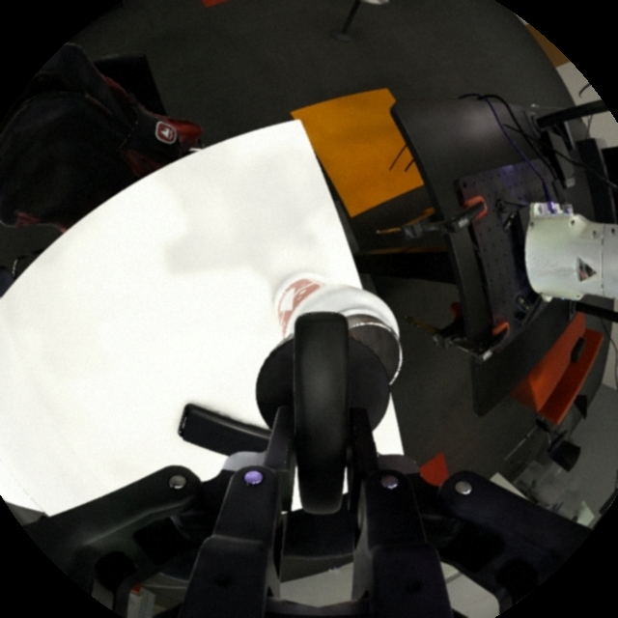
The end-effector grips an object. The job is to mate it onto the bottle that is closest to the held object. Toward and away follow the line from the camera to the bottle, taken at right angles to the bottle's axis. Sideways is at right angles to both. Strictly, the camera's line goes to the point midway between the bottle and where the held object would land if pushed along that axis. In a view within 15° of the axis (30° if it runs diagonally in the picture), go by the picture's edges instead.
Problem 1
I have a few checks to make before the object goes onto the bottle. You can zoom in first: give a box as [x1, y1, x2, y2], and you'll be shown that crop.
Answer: [180, 240, 470, 530]
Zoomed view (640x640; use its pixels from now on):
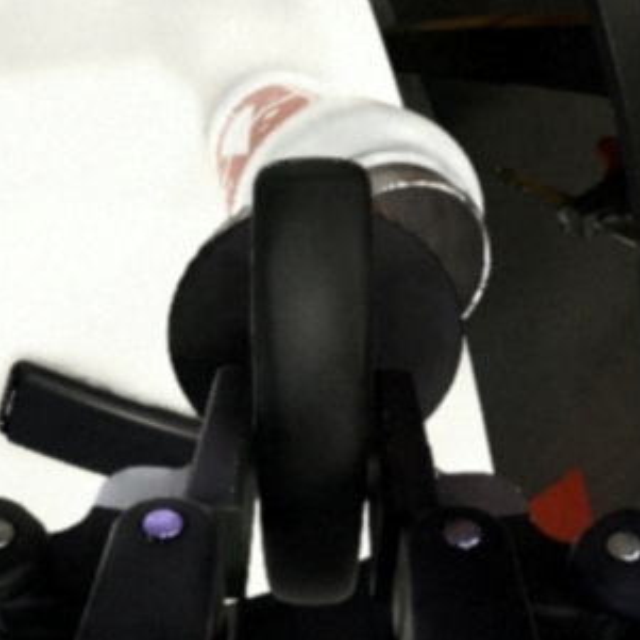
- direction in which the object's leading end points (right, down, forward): [0.06, -0.12, 0.99]

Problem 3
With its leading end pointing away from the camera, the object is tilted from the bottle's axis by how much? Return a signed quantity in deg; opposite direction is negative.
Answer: 12
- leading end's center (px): [315, 311]
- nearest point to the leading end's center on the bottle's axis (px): [420, 290]
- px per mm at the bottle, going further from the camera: 2.8
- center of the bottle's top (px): [407, 275]

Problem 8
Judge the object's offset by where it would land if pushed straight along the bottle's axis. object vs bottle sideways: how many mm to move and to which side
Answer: 26.2 mm, right

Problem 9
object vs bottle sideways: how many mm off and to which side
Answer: 26.2 mm, left
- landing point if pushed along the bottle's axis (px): [307, 295]
